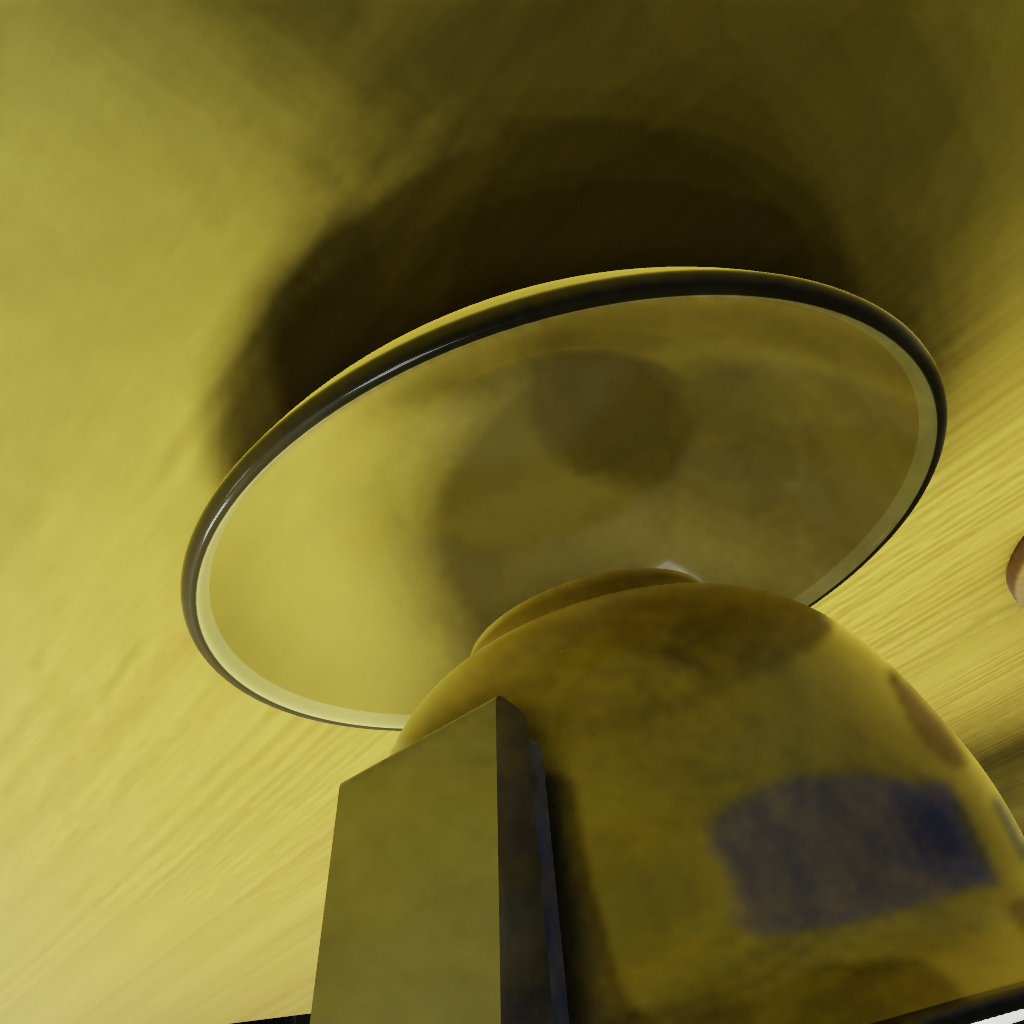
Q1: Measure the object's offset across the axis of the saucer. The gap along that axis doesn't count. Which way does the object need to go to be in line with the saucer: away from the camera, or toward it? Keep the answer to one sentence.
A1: It needs to go toward the camera.
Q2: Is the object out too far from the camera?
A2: Yes
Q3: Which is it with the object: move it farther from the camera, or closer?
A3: Move it closer to the camera, 12.2 mm.
